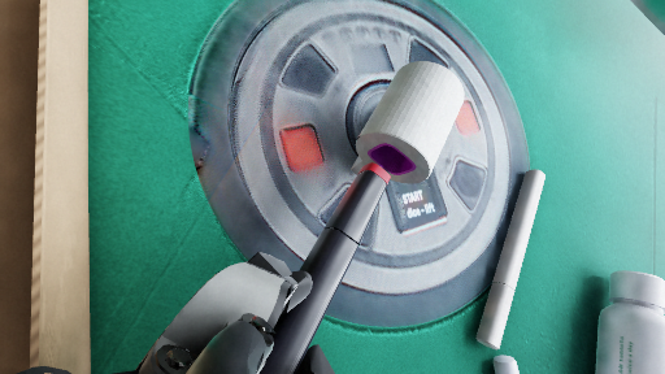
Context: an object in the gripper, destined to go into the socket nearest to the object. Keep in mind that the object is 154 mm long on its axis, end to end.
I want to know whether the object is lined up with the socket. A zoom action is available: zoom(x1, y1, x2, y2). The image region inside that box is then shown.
zoom(310, 80, 510, 280)
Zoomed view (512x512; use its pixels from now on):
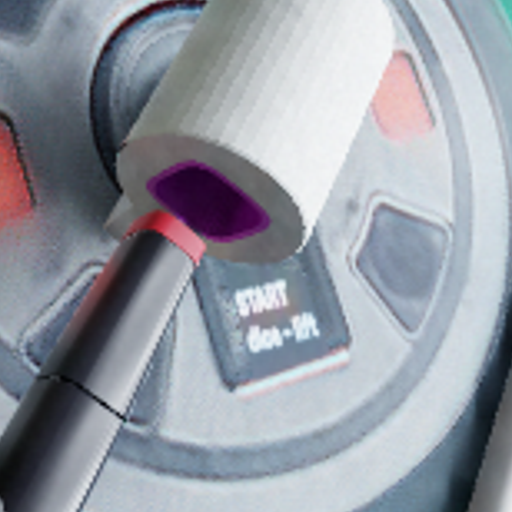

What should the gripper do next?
Swing the object's rear end 2 degrees to the far side, pivoting on its leading end. Shift the object 3.6 mm right and 1.7 mm to the far side. Then guide it straight in.

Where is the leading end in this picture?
(169, 232)

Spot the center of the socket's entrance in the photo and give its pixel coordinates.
(206, 204)

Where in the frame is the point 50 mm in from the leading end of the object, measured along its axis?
(40, 472)

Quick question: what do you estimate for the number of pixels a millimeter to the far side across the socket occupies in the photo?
2.7

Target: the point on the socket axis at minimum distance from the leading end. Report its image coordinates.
(185, 244)

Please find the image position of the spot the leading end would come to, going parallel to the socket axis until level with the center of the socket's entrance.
(191, 191)

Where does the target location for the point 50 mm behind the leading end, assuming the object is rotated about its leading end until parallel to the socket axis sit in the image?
(39, 474)
